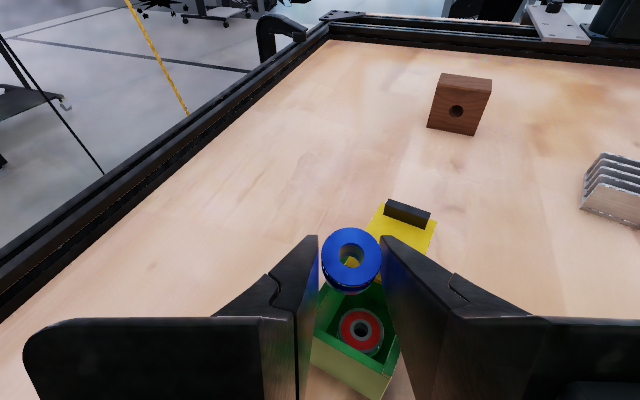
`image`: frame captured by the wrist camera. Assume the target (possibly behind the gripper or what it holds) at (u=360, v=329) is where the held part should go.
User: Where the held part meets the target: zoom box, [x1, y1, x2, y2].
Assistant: [210, 180, 420, 390]
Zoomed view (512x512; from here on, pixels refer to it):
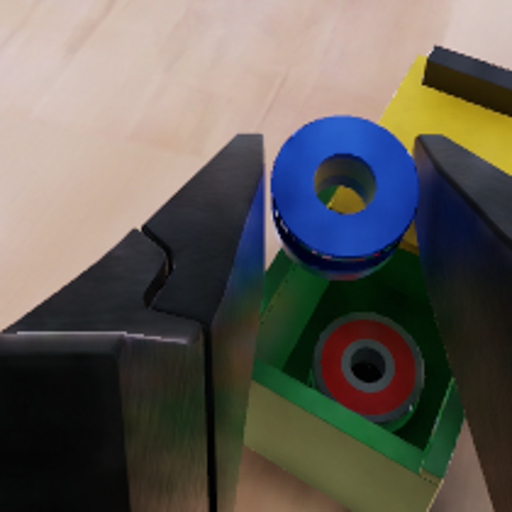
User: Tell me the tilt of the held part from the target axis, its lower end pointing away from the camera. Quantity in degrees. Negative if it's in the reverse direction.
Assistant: 17
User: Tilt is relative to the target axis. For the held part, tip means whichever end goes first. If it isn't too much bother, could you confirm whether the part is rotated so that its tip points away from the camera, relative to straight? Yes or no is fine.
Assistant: Yes
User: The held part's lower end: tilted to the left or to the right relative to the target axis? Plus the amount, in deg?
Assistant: left, 3°
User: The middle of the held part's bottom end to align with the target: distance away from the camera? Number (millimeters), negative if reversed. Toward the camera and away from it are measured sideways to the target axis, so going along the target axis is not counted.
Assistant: -9
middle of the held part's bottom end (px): [338, 212]
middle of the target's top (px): [367, 364]
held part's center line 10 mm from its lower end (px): [342, 192]
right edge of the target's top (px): [425, 376]
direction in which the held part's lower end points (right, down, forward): [0.02, 0.49, 0.87]
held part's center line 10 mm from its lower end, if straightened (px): [341, 172]
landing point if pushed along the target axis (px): [329, 306]
